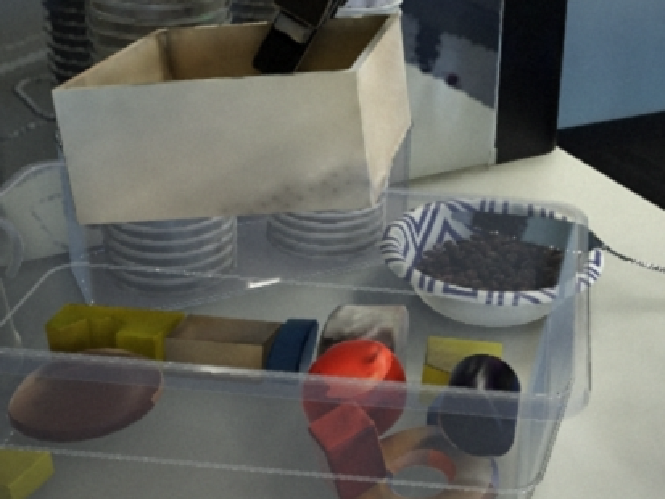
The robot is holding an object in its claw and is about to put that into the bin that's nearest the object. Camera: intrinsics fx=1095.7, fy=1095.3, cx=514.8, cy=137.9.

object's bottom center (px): [262, 167]

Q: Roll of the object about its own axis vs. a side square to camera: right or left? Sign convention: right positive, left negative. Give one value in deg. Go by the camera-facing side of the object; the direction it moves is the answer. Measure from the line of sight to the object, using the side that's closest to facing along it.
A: -17
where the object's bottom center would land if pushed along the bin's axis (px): [264, 257]

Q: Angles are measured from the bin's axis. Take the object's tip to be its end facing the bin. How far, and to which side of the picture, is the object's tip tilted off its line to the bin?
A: 7° to the right

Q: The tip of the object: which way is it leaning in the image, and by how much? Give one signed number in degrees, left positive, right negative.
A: -7°
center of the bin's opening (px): [263, 260]
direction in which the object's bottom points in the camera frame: [0.07, 0.95, 0.29]
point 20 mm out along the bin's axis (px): [262, 225]
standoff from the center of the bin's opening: 50.3 mm

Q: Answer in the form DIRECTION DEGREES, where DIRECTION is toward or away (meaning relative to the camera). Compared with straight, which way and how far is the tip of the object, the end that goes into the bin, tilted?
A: toward 7

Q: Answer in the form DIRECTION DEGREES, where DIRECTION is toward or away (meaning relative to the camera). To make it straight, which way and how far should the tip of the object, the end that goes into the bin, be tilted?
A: away 7
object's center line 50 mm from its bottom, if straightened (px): [260, 72]
